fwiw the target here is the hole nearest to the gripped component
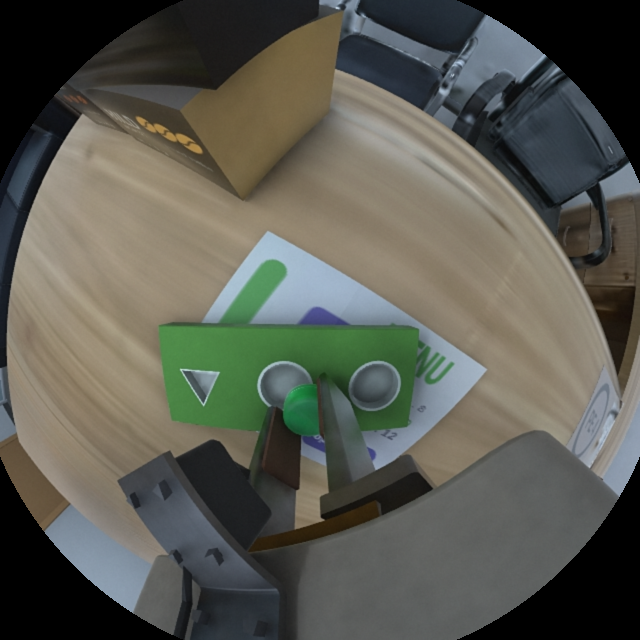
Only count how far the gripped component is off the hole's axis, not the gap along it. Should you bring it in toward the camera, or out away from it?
In toward the camera
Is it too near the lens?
No
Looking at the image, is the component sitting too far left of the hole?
No
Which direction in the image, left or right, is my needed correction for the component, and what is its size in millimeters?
Left, 15.4 mm
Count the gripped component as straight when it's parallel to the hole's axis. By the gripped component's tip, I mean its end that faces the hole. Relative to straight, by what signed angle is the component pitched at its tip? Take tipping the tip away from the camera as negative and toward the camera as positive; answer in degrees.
+10°
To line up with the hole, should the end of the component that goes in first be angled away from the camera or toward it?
away
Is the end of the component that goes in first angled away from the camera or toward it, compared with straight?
toward
